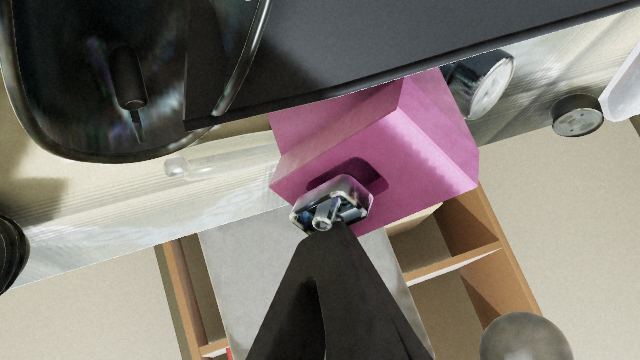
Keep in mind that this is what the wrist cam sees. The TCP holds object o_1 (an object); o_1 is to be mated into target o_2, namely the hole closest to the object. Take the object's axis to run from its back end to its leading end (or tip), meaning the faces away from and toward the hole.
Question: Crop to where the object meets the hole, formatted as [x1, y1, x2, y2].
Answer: [250, 90, 410, 250]
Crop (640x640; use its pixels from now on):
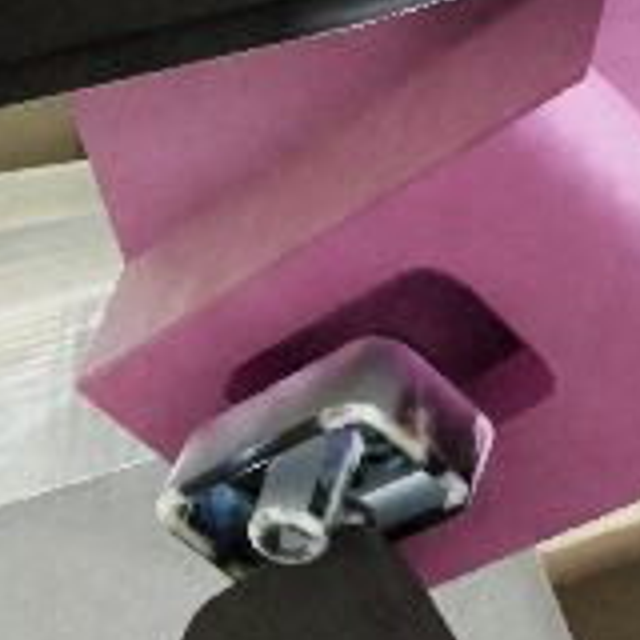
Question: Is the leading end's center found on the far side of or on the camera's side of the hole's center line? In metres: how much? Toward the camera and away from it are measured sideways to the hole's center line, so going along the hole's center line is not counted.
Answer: 0.0025 m to the far side
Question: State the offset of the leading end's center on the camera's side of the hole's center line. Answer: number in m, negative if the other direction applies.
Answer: -0.0025
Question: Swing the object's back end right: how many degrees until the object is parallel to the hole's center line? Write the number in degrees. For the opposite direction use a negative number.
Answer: -1
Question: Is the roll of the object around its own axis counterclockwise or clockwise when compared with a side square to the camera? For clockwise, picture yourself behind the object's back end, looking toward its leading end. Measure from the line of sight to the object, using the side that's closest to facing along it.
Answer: Clockwise
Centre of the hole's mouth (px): (385, 387)
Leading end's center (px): (337, 426)
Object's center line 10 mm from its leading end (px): (301, 556)
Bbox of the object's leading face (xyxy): [192, 327, 495, 512]
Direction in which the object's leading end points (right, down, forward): [0.22, -0.73, 0.65]
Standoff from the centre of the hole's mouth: 0.0019 m
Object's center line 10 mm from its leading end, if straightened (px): (297, 554)
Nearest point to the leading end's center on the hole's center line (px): (379, 410)
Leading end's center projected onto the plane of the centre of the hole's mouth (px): (344, 403)
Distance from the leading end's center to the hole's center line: 0.0033 m
